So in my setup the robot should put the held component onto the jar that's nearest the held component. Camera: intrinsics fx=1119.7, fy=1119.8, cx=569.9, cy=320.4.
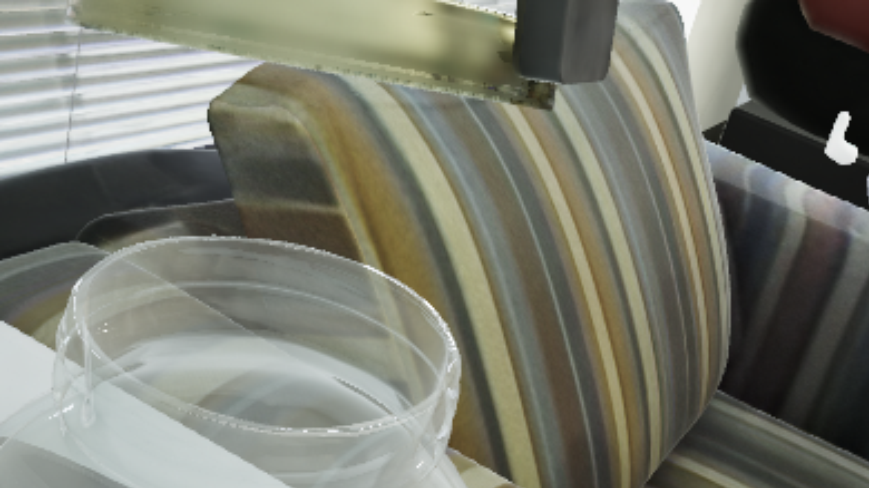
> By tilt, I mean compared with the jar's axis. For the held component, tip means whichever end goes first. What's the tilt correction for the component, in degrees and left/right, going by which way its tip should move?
4° left
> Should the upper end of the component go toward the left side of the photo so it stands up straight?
No
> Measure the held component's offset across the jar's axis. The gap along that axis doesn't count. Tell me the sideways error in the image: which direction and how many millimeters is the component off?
Left, 0.8 mm
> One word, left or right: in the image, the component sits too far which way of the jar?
left
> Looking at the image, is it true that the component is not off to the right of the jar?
Yes
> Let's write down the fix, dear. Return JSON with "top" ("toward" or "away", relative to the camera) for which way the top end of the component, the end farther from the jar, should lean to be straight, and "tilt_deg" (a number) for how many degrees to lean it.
{"top": "toward", "tilt_deg": 17}
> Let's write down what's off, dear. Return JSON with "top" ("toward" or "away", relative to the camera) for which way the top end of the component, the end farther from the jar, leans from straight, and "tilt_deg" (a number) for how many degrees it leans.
{"top": "away", "tilt_deg": 17}
